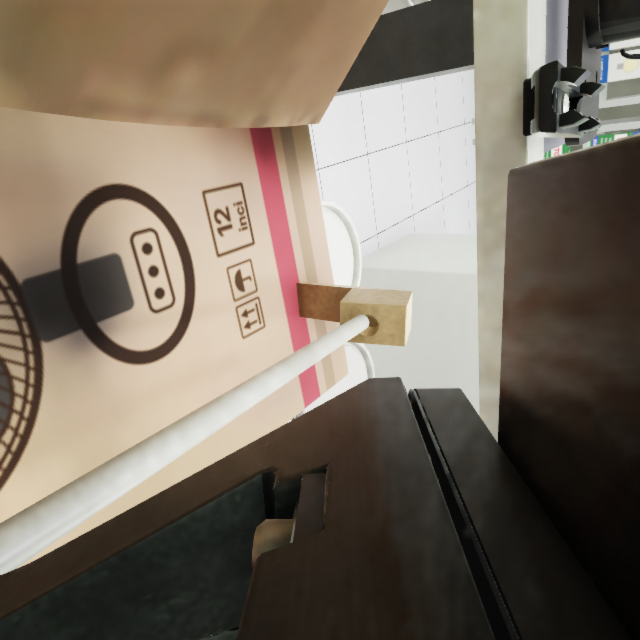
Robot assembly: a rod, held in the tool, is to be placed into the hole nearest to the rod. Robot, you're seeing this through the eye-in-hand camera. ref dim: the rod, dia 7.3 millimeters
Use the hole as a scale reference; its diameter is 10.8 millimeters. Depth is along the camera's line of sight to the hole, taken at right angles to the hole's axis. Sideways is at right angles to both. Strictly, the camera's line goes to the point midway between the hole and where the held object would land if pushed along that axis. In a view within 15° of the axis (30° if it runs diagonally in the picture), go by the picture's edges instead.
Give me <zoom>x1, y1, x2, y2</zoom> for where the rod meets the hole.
<zoom>300, 270, 400, 370</zoom>
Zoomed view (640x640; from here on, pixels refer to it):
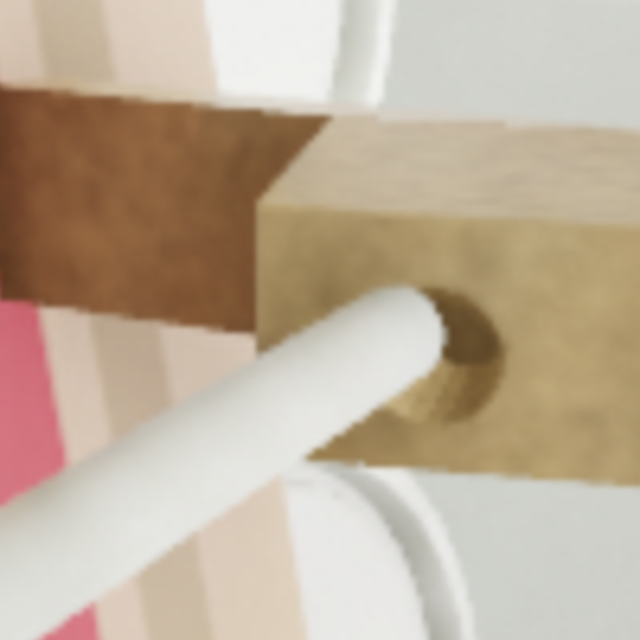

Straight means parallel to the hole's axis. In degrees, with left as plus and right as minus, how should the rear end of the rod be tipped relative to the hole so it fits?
-9°

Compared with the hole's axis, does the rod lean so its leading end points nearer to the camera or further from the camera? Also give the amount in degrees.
further, 1°

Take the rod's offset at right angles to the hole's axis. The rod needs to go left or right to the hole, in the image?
Right

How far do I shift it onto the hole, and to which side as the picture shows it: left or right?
3.2 mm to the right

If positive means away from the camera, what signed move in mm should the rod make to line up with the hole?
+1.0 mm

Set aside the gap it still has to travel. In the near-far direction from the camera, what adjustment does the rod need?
Move it farther from the camera.
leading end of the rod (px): (396, 333)
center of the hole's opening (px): (432, 357)
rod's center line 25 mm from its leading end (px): (279, 407)
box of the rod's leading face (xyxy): [349, 285, 443, 381]
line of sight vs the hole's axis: 20°
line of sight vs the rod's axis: 22°
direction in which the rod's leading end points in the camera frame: [0.39, -0.19, 0.90]
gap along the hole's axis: 2.5 mm
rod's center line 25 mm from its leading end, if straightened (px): (327, 442)
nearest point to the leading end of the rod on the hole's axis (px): (426, 367)
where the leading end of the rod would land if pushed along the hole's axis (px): (402, 323)
